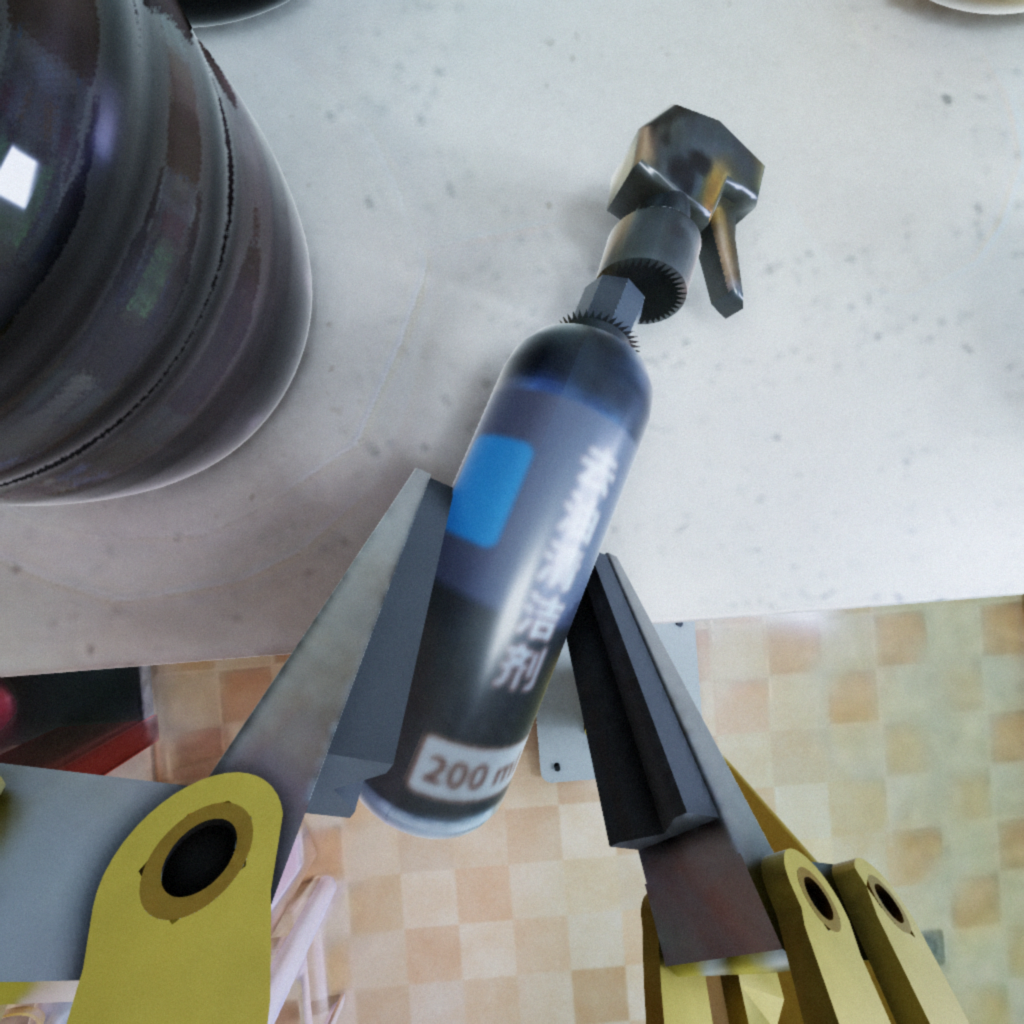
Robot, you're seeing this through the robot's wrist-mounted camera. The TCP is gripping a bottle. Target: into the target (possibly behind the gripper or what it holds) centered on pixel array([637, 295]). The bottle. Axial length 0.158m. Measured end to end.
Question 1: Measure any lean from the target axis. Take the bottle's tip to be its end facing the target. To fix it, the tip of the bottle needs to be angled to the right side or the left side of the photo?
It needs to be angled to the left side.
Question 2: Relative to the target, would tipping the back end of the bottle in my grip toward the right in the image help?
Yes
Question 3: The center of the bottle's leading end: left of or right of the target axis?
Left
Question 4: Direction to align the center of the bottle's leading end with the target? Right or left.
Right
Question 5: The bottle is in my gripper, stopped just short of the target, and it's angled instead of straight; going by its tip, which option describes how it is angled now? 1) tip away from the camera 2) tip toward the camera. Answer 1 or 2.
1
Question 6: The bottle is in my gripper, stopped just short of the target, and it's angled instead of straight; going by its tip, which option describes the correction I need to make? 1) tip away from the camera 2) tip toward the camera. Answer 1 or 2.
2
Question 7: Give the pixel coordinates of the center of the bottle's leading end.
(613, 301)
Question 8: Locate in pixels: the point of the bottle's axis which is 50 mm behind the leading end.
(557, 437)
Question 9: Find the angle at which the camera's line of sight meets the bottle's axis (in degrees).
50°
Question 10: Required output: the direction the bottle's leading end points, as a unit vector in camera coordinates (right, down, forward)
[0.38, -0.92, 0.07]
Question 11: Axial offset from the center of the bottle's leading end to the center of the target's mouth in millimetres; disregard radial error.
3.2 mm
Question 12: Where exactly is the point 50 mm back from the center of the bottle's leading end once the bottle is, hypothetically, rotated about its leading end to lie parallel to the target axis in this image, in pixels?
(570, 444)
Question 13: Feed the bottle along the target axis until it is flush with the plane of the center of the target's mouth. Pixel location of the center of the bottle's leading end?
(616, 292)
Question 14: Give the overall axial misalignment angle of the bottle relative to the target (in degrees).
7°
